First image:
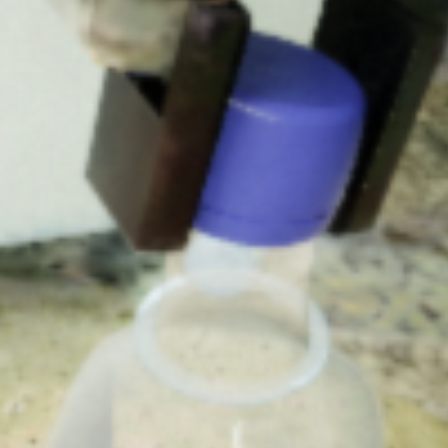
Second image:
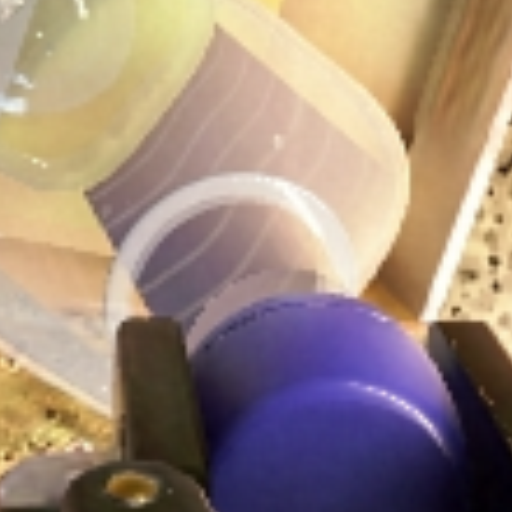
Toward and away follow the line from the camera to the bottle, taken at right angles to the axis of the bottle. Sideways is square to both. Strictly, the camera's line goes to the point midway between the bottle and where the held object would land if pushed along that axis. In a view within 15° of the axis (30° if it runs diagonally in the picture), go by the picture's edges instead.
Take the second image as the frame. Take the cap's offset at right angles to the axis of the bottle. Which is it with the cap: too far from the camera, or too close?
Too far from the camera, 2 mm.

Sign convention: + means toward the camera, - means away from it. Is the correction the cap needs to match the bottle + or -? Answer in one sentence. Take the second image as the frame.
The correction is +.

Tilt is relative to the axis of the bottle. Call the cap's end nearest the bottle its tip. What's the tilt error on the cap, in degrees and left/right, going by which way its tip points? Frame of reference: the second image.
9.1° right
